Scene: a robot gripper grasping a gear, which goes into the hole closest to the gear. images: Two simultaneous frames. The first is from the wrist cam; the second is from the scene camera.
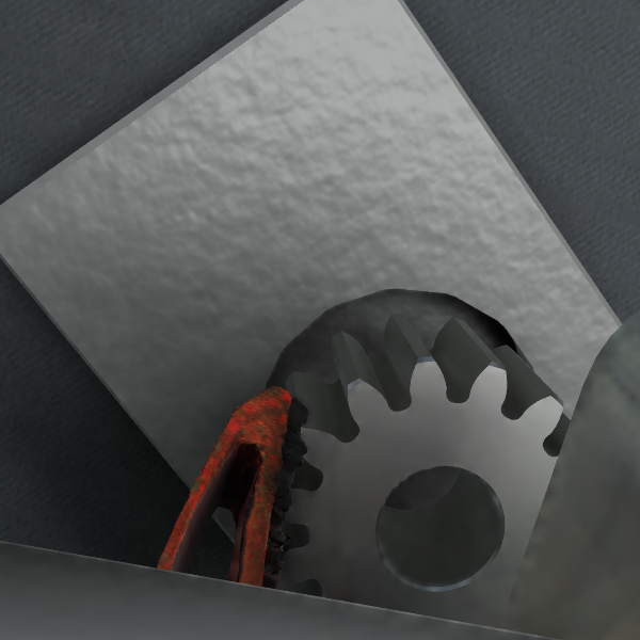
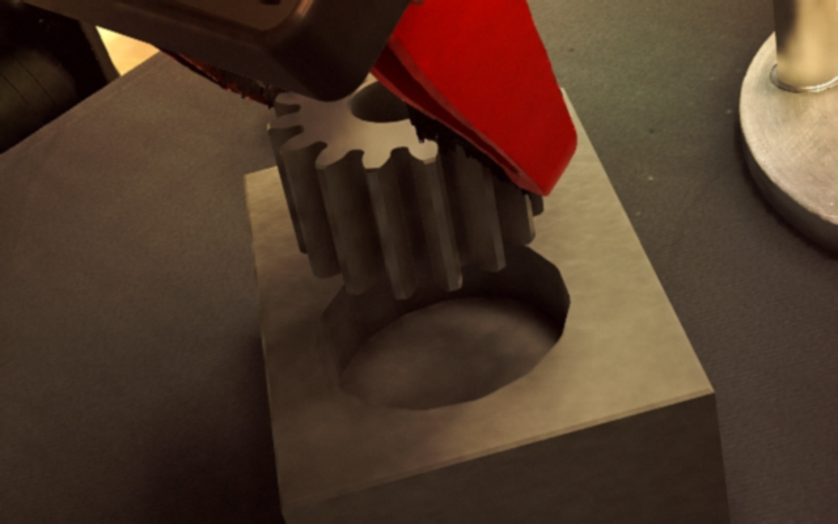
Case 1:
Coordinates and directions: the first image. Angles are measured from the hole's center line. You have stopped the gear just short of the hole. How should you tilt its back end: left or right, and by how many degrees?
Left, 3°
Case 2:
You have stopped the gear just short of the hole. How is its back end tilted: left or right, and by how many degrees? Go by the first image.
Right, 3°
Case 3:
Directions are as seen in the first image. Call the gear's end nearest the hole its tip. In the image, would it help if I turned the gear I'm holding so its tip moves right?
Yes
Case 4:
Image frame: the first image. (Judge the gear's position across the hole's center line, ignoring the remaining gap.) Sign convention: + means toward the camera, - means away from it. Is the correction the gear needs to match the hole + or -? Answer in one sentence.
The correction is -.
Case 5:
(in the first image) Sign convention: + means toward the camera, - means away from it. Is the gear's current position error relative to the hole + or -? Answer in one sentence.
The error is +.
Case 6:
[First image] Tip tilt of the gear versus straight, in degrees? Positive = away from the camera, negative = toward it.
+2°
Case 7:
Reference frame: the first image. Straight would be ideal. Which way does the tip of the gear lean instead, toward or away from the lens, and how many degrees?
Away from the lens, 2°
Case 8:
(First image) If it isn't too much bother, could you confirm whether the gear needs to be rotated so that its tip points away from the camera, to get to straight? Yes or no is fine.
No
